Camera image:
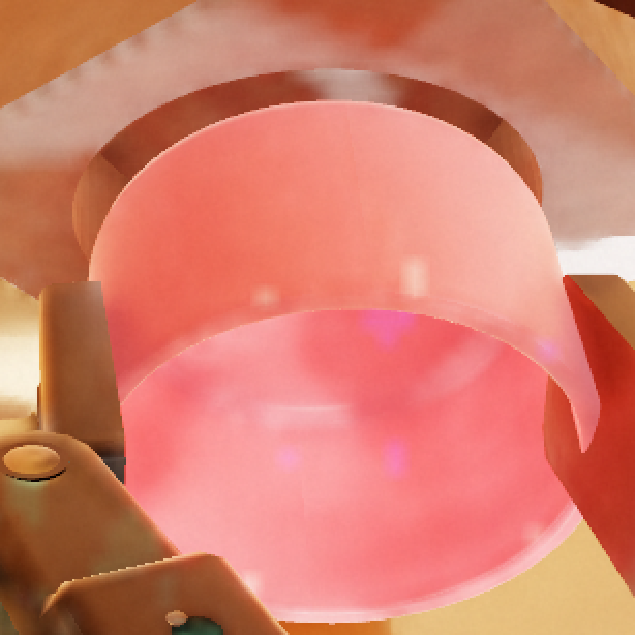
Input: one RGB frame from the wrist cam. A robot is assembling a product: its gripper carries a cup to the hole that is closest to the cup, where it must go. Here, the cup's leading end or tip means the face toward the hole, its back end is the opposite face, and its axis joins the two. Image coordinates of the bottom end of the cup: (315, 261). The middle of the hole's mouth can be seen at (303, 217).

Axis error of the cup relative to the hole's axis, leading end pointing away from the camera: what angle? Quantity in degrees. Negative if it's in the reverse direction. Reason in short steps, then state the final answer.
If it were straight, the cup would be seen about 57° from end-on
It's seen about 45° from end-on
Its back end leans 57 - 45 = 12° towards the camera, so its leading end points away from the camera
Answer: 12
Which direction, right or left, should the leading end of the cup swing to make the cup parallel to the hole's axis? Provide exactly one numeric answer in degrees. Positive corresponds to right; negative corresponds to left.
1
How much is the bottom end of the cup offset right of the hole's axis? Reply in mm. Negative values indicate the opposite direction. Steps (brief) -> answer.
Leading end at (315, 261), hole at (303, 217)
Gap along the axis ≈ 6.6 mm
Pushed straight in, it lands at (311, 215)
Its miss has a component of 7.8 px right
Scale that way ≈ 8.47 px/mm
Offset = 7.8 / 8.47 = 0.9 mm
Answer: 0.9
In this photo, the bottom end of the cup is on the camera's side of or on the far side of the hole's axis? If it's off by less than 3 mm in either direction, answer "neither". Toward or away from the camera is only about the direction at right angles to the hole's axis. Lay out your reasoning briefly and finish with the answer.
Leading end at (315, 261), hole at (303, 217)
Gap along the axis ≈ 6.6 mm
Pushed straight in, it lands at (311, 215)
Its miss has a component of 1.4 px towards the camera
Scale that way ≈ 4.71 px/mm
Offset = 1.4 / 4.71 = 0.3 mm
Answer: neither
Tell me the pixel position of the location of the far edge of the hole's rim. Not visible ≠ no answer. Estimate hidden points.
(314, 333)
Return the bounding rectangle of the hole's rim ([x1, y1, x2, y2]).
[72, 69, 542, 334]
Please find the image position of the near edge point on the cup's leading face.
(301, 93)
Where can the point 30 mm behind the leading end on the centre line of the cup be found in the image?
(337, 468)
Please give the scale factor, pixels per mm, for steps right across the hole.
8.5
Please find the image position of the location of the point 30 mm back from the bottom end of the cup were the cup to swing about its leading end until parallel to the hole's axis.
(336, 502)
